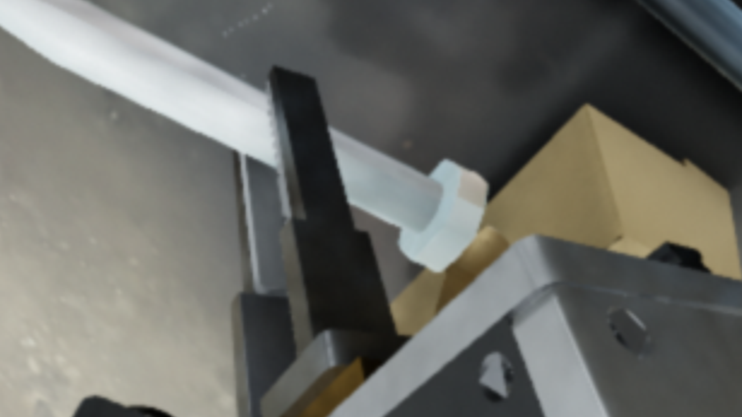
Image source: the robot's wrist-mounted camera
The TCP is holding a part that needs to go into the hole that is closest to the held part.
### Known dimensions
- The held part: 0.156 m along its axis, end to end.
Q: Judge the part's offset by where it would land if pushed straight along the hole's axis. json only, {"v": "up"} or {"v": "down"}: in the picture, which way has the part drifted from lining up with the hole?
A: {"v": "up"}

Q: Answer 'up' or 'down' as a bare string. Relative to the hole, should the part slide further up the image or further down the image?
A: down

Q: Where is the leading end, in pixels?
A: (459, 224)

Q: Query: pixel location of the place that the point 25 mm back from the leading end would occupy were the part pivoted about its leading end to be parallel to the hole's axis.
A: (391, 188)

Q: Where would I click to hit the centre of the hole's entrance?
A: (469, 283)

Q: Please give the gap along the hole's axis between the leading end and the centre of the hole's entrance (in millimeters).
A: 12.3

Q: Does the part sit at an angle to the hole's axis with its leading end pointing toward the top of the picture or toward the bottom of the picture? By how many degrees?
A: 1 deg up

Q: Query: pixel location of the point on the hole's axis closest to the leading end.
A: (437, 267)

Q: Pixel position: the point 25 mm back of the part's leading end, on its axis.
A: (390, 190)

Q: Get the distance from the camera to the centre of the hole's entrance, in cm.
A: 20.6 cm

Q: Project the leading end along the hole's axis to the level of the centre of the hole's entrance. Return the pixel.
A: (491, 240)

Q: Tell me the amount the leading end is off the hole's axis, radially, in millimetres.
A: 15.2
